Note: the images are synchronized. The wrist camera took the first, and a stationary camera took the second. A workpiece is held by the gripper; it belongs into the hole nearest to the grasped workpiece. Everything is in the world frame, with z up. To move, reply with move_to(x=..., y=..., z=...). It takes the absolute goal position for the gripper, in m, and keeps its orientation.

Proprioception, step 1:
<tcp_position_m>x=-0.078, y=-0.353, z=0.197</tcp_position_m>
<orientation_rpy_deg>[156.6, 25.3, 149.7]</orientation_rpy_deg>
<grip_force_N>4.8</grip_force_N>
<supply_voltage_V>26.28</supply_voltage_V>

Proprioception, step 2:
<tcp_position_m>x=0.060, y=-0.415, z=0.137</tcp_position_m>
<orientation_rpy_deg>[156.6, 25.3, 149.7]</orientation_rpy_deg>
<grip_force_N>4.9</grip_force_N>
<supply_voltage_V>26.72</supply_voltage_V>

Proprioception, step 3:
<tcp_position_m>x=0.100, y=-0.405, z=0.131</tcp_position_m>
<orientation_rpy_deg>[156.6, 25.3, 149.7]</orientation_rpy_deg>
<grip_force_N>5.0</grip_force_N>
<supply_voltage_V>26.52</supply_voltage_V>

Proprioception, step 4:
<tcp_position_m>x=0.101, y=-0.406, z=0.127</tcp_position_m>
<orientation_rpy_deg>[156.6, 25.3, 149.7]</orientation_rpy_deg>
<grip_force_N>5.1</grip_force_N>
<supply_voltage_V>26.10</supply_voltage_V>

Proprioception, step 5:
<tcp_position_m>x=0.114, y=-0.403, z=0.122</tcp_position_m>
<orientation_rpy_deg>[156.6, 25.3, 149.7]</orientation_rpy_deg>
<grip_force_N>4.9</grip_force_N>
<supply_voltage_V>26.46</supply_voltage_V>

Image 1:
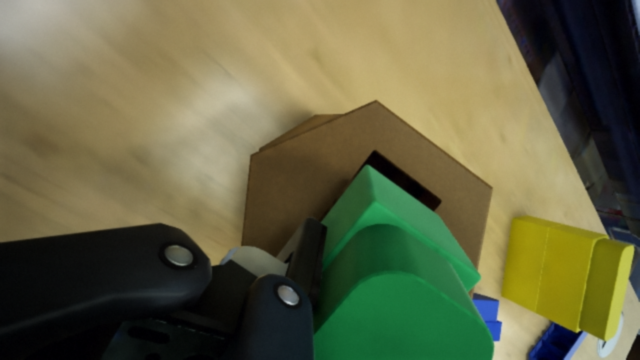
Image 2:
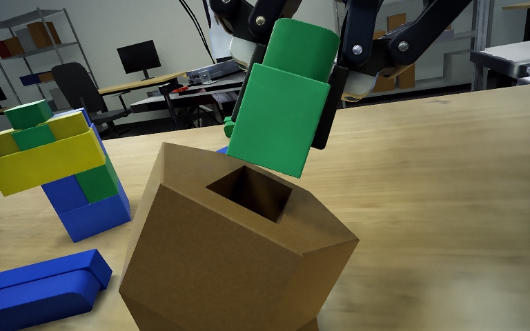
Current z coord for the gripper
0.122
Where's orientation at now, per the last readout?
[156.6, 25.3, 149.7]
